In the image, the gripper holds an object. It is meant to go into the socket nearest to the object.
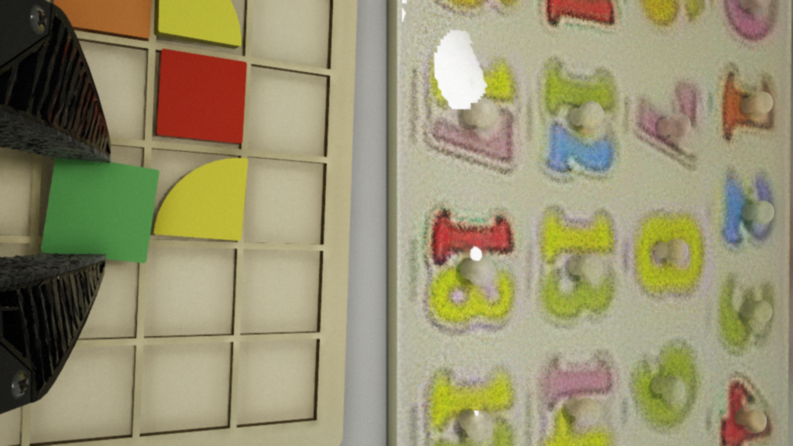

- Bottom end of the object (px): [100, 209]
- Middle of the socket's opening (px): [93, 190]
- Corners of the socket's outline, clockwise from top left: [42, 138], [145, 146], [140, 239], [37, 236]
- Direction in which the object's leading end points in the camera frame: [-0.47, -0.01, 0.88]
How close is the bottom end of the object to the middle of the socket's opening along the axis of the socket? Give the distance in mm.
Can't tell exactly from nearly end-on: roughly 8 to 32 mm. A look from the side would help.
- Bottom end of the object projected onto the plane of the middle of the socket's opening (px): [96, 210]
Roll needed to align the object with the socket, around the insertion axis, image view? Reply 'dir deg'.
ccw 6
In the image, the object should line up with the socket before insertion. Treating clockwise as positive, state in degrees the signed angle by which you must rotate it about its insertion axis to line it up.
-6°
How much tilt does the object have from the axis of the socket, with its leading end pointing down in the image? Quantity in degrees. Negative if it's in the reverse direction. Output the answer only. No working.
0
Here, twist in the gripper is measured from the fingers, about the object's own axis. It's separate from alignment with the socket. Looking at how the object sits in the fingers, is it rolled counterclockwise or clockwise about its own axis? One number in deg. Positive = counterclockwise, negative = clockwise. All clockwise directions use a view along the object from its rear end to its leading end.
-5
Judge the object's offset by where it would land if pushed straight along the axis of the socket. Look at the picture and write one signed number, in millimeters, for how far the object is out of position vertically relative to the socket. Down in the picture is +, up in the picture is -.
+5.8 mm
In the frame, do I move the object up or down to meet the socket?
up
